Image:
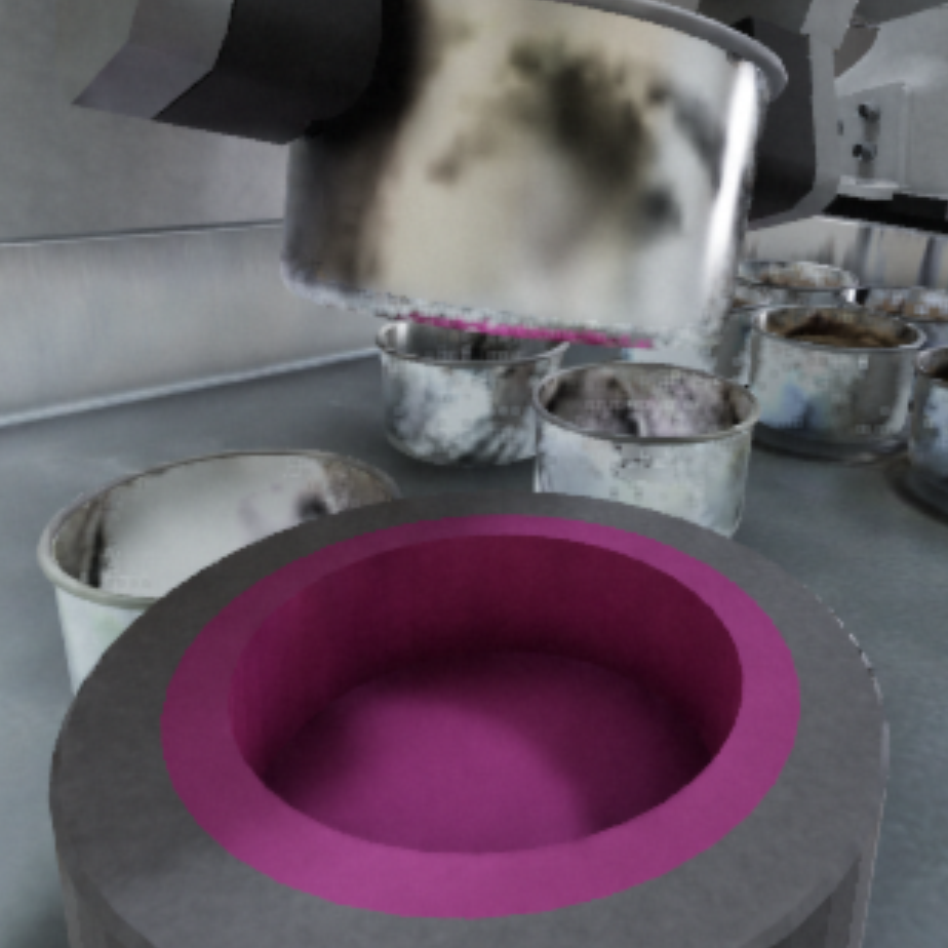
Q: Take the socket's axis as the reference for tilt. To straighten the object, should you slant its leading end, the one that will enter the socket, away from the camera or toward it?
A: away
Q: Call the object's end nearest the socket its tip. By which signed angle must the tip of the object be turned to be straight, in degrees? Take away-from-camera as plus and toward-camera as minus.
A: +11°
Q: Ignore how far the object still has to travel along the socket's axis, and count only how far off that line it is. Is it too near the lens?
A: No
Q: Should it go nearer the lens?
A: Yes
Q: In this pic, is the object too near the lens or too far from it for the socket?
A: Too far
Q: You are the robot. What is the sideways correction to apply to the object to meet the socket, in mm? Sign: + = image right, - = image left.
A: -0.7 mm
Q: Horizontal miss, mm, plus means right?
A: 0.7 mm
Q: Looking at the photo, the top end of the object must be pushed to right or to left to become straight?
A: left
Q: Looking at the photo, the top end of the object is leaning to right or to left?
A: right
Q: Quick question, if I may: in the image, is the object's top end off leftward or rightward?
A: It is off 6° rightward.
